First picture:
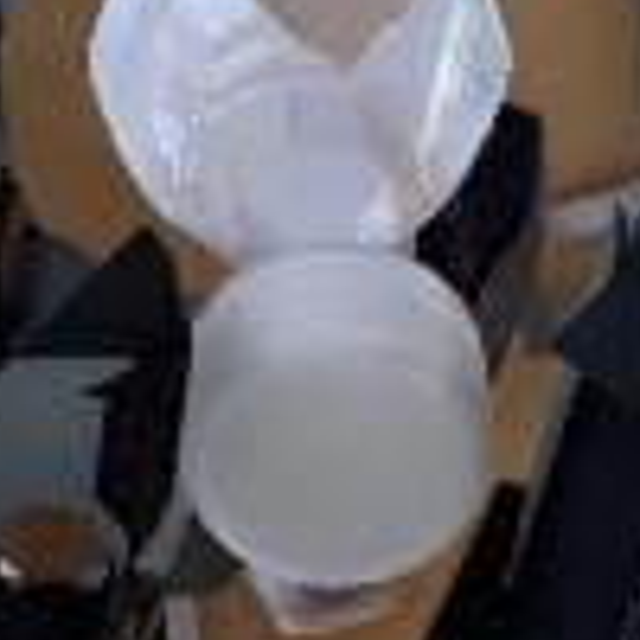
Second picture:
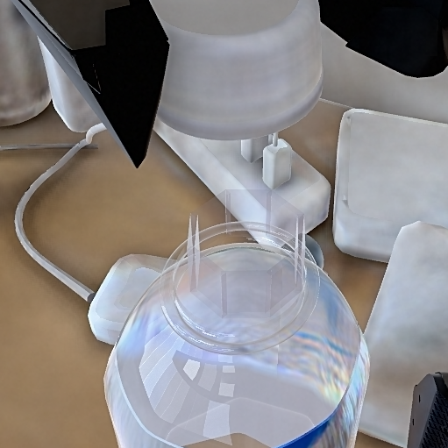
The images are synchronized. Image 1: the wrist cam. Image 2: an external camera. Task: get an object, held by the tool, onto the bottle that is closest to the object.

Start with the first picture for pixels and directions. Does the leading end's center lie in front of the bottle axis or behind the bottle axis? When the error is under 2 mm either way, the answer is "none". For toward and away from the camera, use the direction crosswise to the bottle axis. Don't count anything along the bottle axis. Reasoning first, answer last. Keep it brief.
The first picture: leading end at (334, 372), bottle at (323, 223)
The second picture: leading end at (235, 85), bottle at (247, 230)
Let g be the gap along the axis, d the offset away from the first picture's camera, and s the offset to the right in the first picture
s ≈ 0.4 mm
In the first picture it looks 15.0 mm out along the axis: 0.5 g + 0.86 d = 15.0
In the second picture it looks 24.8 mm out along the axis: 0.65 g - 0.49 d + 0.58 s = 24.8
Solving: g = 35.4 mm, d = -3.2 mm
So: in front

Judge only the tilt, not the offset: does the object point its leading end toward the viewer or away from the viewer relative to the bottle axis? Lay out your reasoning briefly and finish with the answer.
Leading end at (334, 372)
10 mm back along its center line: (335, 426)
If it were straight, that would be at (337, 434)
The difference has a component of 7.4 px toward the viewer
At about 8.3 px/mm, that's 7.4 / 8.3 = 0.9 mm
Its back end leans asin(0.9 / 10) = 5° that way, so its leading end points away from the viewer
So: away

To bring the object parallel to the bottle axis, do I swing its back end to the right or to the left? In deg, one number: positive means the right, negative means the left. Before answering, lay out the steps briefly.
Leading end at (334, 372)
10 mm back along its center line: (335, 426)
If it were straight, that would be at (337, 434)
The difference has a component of 1.0 px to the left
At about 10.65 px/mm, that's 1.0 / 10.65 = 0.1 mm
Its back end leans asin(0.1 / 10) = 1° that way, so its leading end points to the right
So: 1
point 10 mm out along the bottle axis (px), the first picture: (325, 266)
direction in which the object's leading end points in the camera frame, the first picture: [-0.03, -0.30, 0.95]
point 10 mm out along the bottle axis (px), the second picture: (247, 196)
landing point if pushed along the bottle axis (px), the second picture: (236, 222)
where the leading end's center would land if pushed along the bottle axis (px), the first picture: (325, 200)

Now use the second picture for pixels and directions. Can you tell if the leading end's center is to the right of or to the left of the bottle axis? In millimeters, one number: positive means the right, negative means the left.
-2.1

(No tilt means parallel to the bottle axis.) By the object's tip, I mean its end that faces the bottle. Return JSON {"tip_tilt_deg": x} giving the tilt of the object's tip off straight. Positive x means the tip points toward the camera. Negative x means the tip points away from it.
{"tip_tilt_deg": 3}
